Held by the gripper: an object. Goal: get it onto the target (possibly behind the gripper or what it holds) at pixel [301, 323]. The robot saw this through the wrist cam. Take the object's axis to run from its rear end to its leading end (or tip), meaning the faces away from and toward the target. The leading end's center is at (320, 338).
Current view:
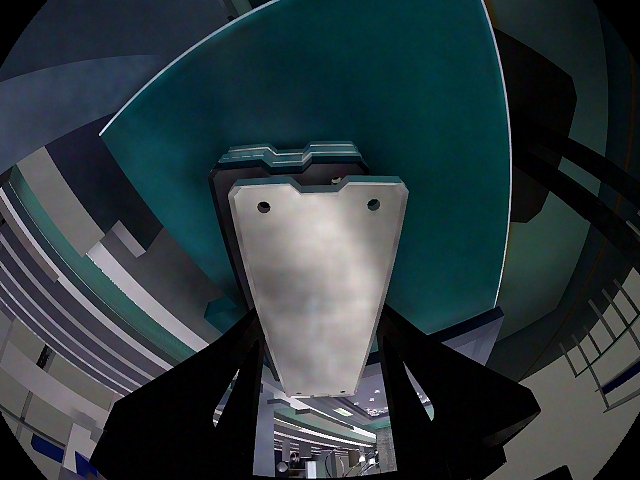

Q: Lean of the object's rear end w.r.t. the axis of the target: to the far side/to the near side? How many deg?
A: near side, 1 degree

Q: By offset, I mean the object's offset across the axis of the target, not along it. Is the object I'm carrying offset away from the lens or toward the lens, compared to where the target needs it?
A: It's offset away from the lens.

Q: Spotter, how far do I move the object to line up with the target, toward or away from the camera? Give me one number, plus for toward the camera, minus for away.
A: +2 mm

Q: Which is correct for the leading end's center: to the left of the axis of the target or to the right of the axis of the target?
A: right

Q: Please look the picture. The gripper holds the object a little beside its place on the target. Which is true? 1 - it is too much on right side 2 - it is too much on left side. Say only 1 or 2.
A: 1

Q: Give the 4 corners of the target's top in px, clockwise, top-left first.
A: (205, 168), (370, 159), (342, 378), (275, 380)

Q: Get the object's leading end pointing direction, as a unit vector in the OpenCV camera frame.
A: [-0.04, -0.59, 0.81]

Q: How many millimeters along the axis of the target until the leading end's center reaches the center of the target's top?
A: 9 mm

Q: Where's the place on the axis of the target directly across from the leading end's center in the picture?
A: (301, 337)

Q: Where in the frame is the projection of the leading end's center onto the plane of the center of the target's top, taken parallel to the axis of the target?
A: (319, 324)
